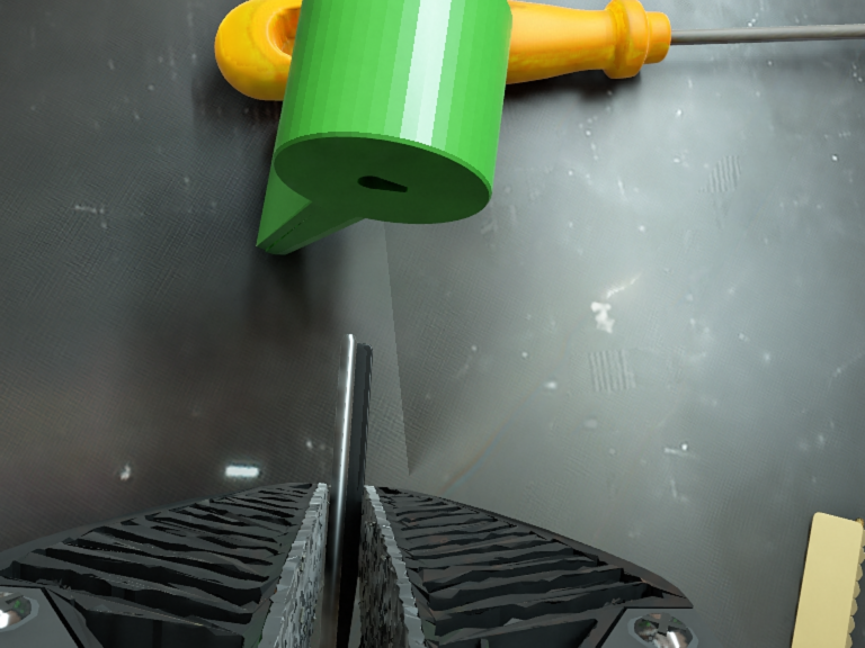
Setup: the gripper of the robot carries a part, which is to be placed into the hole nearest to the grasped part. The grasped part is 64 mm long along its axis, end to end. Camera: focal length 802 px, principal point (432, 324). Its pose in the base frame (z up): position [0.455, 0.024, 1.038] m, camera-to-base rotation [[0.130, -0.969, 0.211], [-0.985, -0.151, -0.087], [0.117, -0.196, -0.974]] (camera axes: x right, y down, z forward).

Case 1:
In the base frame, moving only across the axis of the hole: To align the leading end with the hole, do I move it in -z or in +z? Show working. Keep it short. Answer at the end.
Move right ≈ 0.2 mm, along [0.00, -1.00, 0.00]
Move away from the camera ≈ 1.6 mm, along [0.00, 0.00, -1.00]
z: 0.2 × 0.0 + 1.6 × -1.0 = -1.6 mm
Answer: -z
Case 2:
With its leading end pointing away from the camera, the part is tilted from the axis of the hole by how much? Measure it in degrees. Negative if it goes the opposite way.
1
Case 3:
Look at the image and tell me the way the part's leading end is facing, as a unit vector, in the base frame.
[1.00, 0.08, -0.01]
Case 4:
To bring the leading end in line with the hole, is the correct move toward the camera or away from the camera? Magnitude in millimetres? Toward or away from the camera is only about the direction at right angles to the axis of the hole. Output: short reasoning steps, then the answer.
Leading end at (357, 336), hole at (382, 185)
Gap along the axis ≈ 25.5 mm
Pushed straight in, it lands at (381, 181)
Its miss has a component of 3.6 px toward the camera
Scale that way ≈ 2.29 px/mm
Offset = 3.6 / 2.29 = 1.6 mm
Answer: away, 1.6 mm
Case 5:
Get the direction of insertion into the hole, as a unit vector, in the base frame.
[1.00, 0.00, 0.00]
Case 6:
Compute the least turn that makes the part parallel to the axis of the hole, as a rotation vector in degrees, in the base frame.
[0, -1, -5]
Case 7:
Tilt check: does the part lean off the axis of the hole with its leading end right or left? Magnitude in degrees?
left, 5°
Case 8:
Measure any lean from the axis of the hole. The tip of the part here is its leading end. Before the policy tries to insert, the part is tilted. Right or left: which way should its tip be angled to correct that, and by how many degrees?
Right, 5 degrees
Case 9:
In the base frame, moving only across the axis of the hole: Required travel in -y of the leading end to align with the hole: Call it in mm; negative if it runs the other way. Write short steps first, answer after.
Move right ≈ 0.2 mm, along [0.00, -1.00, 0.00]
Move away from the camera ≈ 1.6 mm, along [0.00, 0.00, -1.00]
y: 0.2 × -1.0 + 1.6 × 0.0 = -0.2 mm
Answer: 0.2
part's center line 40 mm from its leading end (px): (337, 610)
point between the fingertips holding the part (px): (343, 516)
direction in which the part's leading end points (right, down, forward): [0.05, -0.98, 0.21]
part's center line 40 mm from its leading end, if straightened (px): (315, 607)
